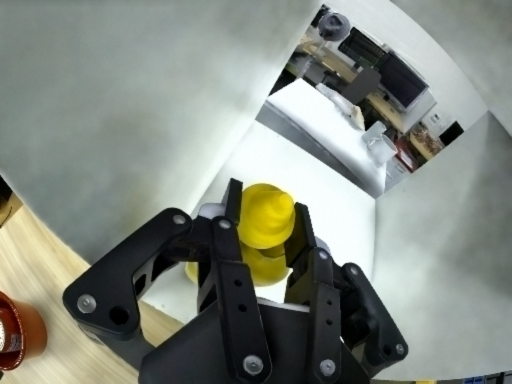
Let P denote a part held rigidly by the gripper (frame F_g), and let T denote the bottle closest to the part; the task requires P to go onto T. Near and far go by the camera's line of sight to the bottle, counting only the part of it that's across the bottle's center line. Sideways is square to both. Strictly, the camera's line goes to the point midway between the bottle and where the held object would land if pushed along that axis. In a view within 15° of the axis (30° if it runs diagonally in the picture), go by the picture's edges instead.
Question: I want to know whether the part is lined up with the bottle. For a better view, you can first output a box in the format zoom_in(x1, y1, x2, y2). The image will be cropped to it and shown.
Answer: zoom_in(180, 170, 300, 290)
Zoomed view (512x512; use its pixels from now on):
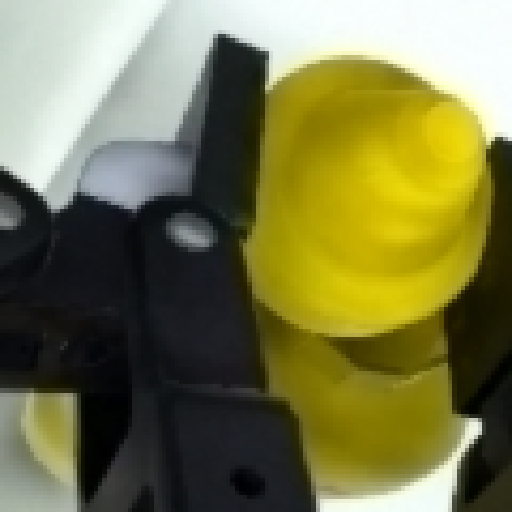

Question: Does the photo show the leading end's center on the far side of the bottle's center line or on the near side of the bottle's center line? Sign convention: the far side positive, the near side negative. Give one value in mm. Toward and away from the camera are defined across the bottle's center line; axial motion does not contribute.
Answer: -5.7

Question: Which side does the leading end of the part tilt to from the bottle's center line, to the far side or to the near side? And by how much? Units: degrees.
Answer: Far side, 8.9°

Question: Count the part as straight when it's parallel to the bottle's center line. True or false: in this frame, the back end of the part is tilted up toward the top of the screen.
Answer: False

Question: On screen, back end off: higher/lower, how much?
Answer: Lower, 5.5°
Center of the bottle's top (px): (389, 278)
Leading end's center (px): (342, 206)
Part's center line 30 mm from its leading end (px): (433, 144)
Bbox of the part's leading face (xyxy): [213, 82, 458, 337]
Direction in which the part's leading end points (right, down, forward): [-0.34, 0.34, 0.88]
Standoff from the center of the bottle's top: 11.8 mm
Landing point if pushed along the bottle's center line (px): (312, 236)
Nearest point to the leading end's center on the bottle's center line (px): (424, 251)
